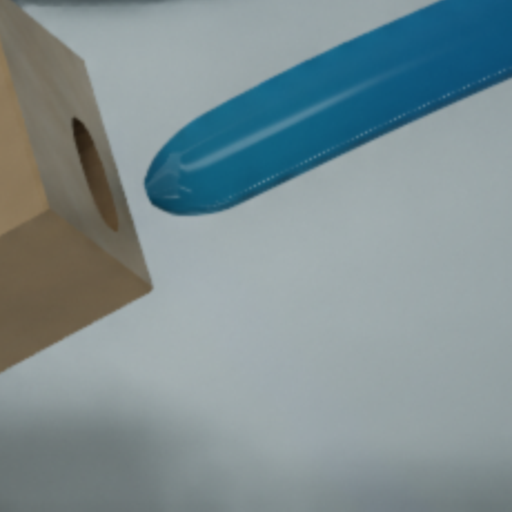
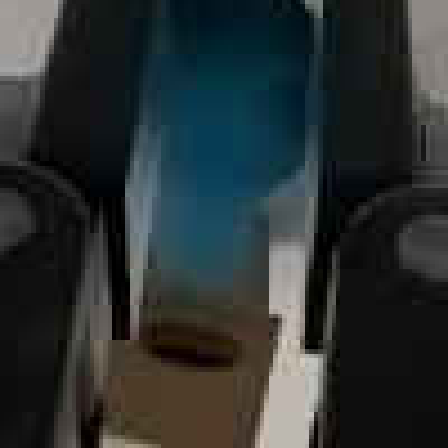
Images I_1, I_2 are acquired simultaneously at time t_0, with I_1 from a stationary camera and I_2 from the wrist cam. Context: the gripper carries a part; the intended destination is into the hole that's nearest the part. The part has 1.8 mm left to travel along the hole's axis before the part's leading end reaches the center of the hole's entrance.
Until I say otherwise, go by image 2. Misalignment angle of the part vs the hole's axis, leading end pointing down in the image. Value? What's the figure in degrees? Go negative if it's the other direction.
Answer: 5.0

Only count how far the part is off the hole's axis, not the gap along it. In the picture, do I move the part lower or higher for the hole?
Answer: Move it lower in the picture.

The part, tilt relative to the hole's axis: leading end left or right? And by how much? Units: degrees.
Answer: 1.5° left

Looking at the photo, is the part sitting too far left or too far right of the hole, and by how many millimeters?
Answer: Too far right, 1.1 mm

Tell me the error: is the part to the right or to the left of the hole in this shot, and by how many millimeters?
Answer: To the right, 1.1 millimeters

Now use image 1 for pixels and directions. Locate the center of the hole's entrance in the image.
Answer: (95, 174)

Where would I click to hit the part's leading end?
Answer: (148, 193)

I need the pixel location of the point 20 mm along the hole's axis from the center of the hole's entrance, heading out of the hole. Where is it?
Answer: (257, 84)

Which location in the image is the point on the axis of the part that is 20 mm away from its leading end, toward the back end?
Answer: (317, 113)

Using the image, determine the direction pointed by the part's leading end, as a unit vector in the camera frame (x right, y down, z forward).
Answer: [-0.87, 0.42, 0.24]

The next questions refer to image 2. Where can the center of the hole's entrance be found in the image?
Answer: (188, 345)

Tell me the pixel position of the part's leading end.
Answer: (197, 283)

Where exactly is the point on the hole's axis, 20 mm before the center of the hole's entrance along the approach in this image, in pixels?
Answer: (189, 325)

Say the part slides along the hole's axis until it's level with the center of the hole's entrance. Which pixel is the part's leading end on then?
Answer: (197, 285)

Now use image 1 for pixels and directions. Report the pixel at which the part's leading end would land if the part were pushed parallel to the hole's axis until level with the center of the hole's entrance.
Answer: (134, 201)

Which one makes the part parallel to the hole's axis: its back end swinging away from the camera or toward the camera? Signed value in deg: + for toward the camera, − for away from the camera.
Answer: 4.0
